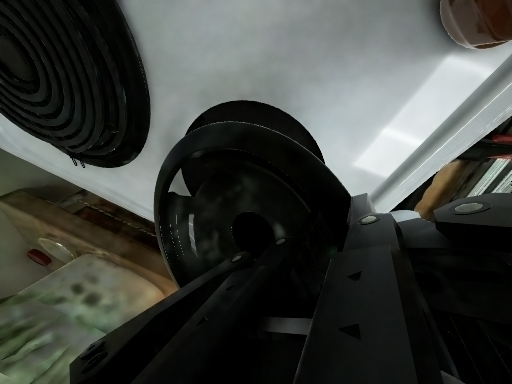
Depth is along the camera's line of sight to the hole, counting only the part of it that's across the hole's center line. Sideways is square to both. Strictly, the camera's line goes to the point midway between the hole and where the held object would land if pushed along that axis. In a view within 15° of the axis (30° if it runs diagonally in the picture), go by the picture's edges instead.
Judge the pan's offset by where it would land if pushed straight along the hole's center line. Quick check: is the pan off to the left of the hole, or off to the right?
It's off to the right.

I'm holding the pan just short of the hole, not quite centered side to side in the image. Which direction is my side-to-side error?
Rightward.

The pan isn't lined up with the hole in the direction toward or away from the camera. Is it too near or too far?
Too far

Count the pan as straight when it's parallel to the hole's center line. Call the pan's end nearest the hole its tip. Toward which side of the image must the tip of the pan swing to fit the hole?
Left

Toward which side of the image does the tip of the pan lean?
Right

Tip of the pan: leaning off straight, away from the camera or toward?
Away

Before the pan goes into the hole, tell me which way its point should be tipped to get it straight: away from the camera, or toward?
Toward
